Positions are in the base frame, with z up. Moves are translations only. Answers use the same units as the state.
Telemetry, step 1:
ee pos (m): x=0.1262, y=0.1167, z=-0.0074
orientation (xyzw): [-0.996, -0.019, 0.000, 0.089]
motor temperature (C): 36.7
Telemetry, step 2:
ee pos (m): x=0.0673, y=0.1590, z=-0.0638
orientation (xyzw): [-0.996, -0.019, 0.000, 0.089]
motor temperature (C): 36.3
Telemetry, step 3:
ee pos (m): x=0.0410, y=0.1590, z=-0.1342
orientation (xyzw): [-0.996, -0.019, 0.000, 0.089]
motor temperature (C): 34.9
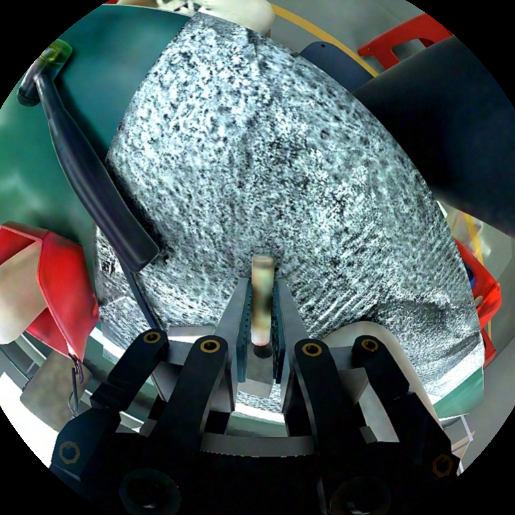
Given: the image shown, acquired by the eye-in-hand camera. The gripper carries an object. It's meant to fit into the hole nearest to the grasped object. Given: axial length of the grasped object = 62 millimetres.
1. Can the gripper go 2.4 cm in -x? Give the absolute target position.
x=0.0170, y=0.1590, z=-0.1342
